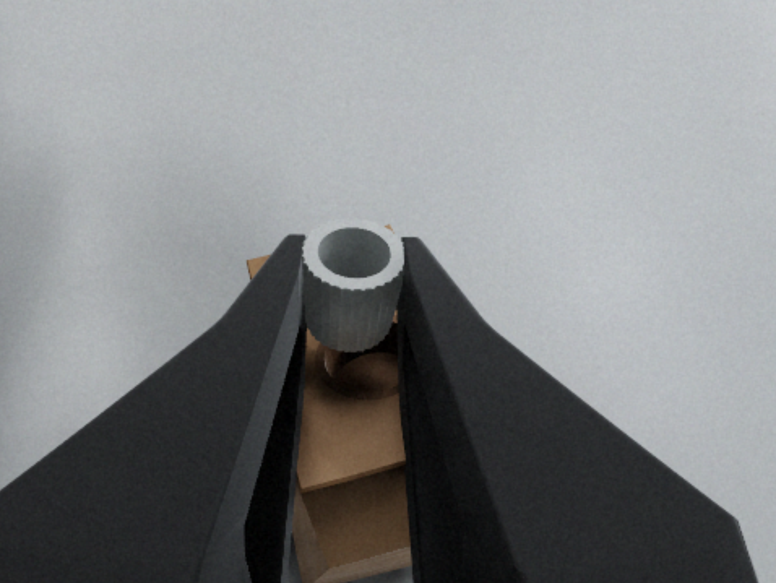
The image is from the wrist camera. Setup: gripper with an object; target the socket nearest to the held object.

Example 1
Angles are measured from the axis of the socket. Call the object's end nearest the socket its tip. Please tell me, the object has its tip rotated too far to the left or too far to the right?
Too far to the left.
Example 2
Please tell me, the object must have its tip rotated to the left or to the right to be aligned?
To the right.
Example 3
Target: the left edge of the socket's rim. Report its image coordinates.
[324, 361]
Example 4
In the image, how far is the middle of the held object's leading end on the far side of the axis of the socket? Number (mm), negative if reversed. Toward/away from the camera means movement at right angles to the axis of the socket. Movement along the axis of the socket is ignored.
0.8
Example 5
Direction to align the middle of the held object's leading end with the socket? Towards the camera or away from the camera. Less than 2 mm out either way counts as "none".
none
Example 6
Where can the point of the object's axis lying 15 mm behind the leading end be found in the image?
[353, 257]
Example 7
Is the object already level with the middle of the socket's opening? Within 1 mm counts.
No
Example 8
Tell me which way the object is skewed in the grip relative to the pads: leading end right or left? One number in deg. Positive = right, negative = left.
-3
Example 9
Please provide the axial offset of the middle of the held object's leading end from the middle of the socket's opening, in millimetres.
8.5 mm
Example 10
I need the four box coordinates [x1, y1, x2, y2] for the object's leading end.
[304, 290, 390, 355]
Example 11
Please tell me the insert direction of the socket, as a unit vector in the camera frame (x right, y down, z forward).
[0.10, 0.83, 0.55]
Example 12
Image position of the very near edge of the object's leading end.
[353, 355]
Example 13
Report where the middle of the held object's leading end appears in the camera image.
[348, 321]
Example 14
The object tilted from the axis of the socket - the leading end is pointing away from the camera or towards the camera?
Away
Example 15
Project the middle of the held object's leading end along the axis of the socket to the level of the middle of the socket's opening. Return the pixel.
[353, 353]
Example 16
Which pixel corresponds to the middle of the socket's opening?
[371, 354]
